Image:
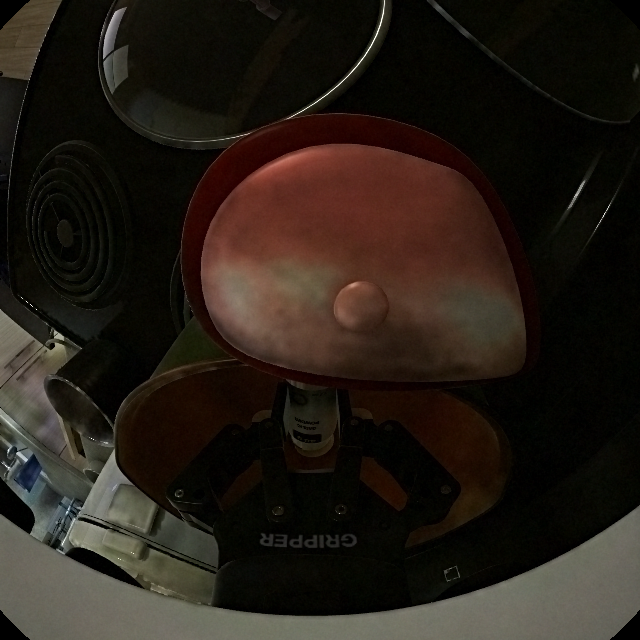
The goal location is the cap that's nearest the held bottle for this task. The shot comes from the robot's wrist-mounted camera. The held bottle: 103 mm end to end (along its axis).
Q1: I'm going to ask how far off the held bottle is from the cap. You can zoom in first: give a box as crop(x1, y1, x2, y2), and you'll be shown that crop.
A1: crop(250, 330, 400, 480)
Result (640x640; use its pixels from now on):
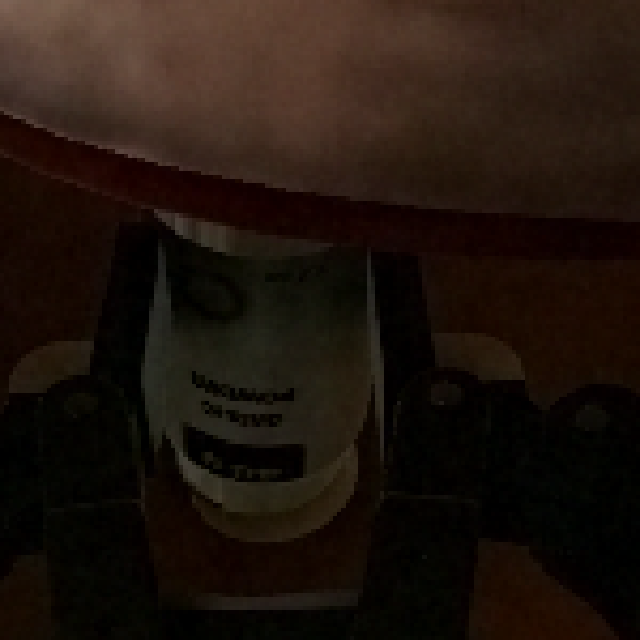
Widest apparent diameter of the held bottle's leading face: 167 px
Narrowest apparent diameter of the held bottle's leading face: 140 px
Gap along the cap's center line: 6.6 mm
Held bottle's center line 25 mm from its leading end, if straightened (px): (240, 365)
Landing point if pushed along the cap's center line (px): (266, 459)
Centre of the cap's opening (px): (264, 440)
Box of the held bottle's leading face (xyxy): [178, 372, 344, 513]
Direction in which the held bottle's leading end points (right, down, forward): [-0.03, 0.78, 0.62]
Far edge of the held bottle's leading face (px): (245, 373)
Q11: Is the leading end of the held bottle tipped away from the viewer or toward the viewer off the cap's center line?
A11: Away
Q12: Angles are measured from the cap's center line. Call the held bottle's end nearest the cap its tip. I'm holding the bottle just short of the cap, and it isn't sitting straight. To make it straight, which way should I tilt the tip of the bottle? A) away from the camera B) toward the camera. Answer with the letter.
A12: B
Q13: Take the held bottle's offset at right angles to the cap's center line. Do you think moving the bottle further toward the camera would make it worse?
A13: Yes
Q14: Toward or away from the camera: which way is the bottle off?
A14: Toward the camera
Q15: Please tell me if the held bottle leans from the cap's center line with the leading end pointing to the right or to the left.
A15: Left
